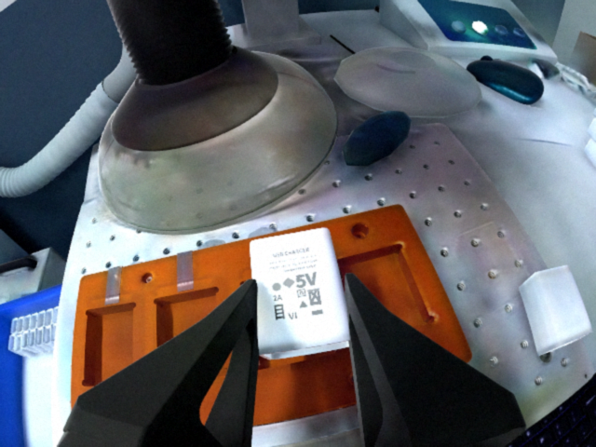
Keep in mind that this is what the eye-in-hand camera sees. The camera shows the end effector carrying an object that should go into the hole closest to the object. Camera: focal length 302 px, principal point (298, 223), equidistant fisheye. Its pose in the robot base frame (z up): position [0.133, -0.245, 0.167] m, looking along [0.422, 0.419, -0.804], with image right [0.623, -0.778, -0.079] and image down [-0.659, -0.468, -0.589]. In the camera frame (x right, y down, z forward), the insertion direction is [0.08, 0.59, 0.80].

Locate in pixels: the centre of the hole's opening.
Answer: (284, 315)
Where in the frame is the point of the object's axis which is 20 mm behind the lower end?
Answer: (297, 289)
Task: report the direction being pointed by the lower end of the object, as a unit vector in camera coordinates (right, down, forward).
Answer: [0.09, 0.49, 0.86]
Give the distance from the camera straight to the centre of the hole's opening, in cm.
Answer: 14.6 cm
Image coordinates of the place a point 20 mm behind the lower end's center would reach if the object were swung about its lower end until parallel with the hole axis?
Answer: (297, 283)
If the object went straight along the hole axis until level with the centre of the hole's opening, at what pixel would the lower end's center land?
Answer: (303, 313)
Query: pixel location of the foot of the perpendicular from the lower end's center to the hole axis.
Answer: (280, 305)
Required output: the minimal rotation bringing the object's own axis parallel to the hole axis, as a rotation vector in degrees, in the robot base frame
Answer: [-3, 6, 0]
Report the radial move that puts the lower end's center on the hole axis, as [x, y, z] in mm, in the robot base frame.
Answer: [-6.6, 6.6, 0.0]
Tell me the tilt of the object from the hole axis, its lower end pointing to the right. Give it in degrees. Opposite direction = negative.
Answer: 2.4
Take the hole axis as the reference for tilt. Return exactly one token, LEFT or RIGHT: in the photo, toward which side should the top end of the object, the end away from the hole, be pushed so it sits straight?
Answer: RIGHT
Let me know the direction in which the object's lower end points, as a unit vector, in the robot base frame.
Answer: [0.10, 0.06, -0.99]
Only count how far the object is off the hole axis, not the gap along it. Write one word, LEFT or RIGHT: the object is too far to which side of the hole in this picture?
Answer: RIGHT
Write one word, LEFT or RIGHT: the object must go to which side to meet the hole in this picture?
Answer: LEFT
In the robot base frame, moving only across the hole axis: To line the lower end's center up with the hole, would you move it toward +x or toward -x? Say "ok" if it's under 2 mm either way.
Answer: -x
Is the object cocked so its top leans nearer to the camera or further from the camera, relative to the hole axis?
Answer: Nearer
